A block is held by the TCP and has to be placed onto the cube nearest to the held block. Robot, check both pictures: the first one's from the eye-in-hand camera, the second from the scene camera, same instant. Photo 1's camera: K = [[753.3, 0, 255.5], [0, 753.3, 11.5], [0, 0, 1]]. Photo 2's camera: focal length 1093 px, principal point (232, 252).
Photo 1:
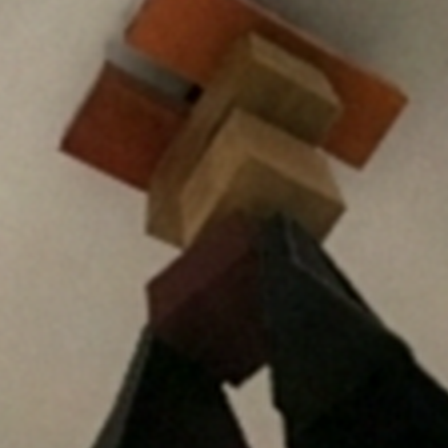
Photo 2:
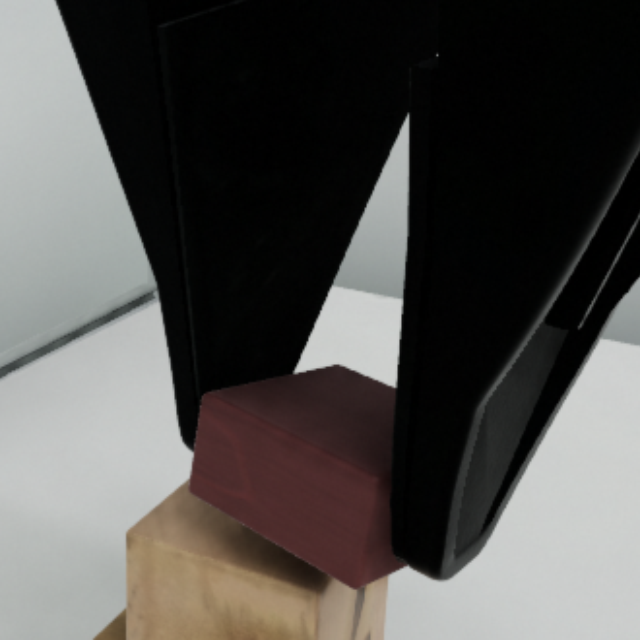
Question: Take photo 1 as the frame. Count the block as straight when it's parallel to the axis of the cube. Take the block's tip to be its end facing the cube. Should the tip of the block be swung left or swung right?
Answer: It should be swung right.
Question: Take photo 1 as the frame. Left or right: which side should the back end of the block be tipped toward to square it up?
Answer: Left
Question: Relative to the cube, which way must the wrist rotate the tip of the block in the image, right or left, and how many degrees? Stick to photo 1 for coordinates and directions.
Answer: Right, 2 degrees
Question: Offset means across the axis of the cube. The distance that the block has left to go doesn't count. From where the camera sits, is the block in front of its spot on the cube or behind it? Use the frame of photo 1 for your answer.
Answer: behind
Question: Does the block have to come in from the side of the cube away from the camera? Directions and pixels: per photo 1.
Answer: Yes
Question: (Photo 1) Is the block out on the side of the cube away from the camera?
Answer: Yes
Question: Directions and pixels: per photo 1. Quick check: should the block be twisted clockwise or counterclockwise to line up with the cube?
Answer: counterclockwise
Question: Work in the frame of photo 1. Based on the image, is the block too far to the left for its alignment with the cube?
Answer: Yes
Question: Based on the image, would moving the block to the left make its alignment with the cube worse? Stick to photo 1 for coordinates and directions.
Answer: Yes
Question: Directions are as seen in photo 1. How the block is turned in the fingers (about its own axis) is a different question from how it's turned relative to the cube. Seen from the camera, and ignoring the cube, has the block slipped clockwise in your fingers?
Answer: Yes
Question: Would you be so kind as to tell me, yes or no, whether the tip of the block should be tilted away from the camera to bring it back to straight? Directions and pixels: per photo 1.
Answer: Yes
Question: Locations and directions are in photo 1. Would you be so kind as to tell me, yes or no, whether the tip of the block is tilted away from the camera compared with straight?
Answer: No
